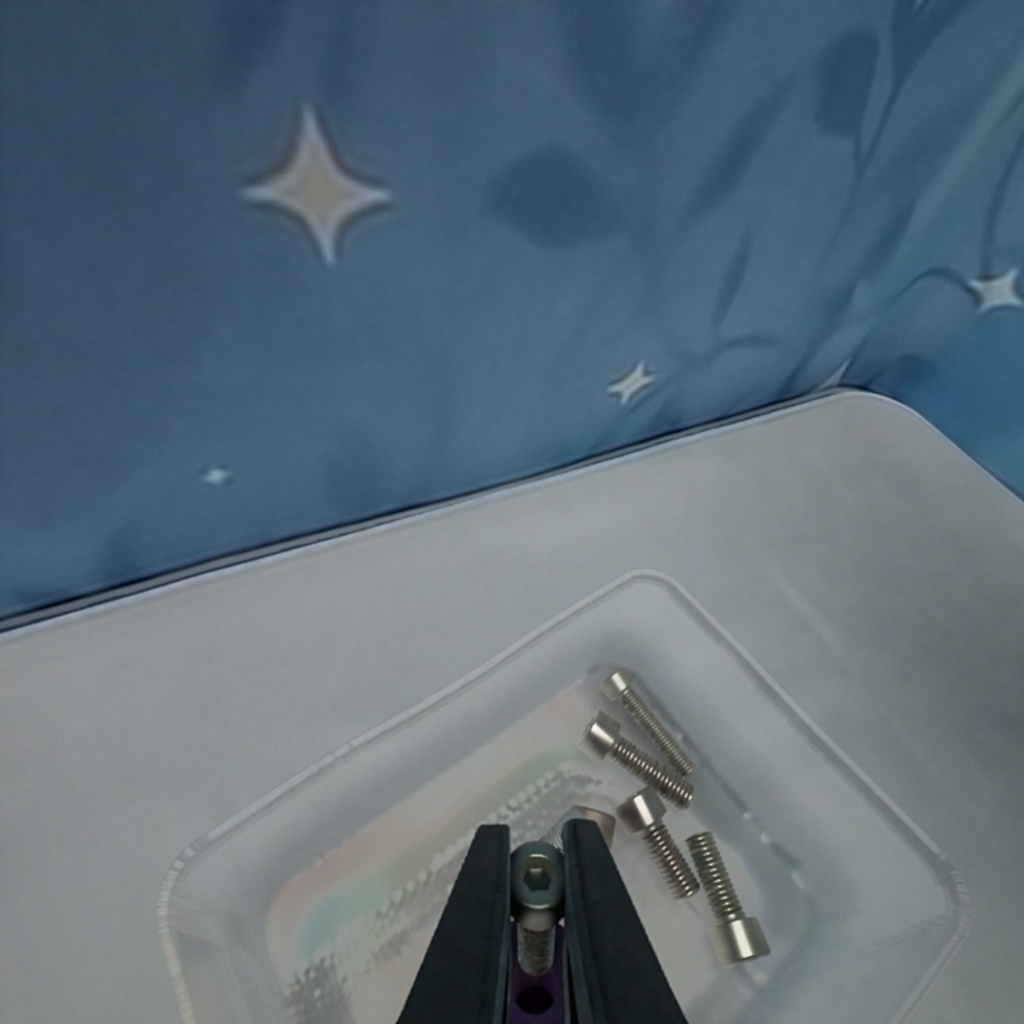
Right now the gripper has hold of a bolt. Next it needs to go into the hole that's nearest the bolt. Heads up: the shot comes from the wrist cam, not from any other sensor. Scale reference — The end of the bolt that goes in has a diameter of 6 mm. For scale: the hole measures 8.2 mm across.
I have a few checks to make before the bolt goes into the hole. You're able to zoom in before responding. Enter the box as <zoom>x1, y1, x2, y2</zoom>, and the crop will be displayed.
<zoom>410, 784, 650, 1024</zoom>
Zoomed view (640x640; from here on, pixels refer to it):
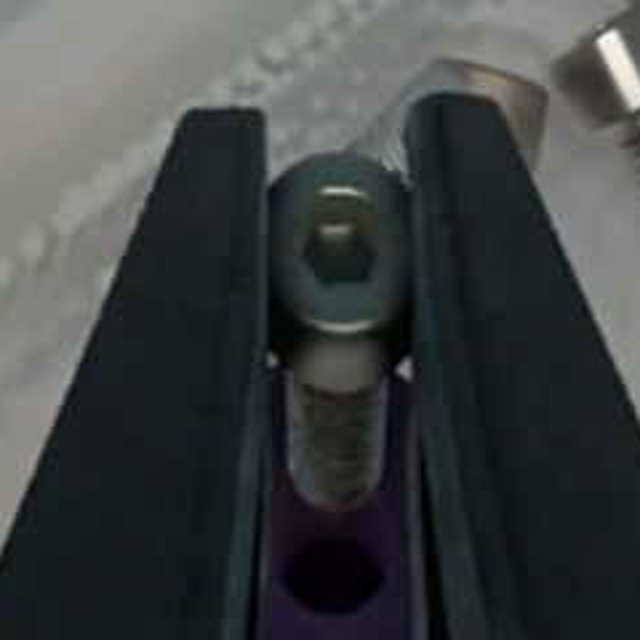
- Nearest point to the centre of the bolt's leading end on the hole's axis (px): (330, 497)
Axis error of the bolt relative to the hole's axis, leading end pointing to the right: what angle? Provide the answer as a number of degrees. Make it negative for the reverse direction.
-1
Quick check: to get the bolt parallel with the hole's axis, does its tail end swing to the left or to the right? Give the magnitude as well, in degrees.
Left, 1°
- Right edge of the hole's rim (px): (394, 534)
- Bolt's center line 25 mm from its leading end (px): (339, 256)
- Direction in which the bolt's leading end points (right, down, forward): [0.01, 0.85, 0.52]
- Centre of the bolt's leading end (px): (335, 460)
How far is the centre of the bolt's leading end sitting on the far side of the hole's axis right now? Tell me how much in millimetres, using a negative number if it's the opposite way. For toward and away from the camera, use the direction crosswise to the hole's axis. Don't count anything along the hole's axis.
1.9
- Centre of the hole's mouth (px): (331, 534)
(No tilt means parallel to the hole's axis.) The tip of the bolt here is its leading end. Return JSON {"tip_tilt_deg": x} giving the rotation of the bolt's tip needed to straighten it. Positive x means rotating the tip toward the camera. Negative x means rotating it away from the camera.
{"tip_tilt_deg": -5}
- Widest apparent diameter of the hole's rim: 157 px
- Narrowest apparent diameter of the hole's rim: 125 px
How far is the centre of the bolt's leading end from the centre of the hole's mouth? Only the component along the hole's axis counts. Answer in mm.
Can't tell exactly when looking along the axis: about 0 to 12 mm. A look from the side would help.
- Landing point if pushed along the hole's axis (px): (335, 498)
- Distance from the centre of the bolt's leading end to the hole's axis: 2.0 mm
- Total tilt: 5°
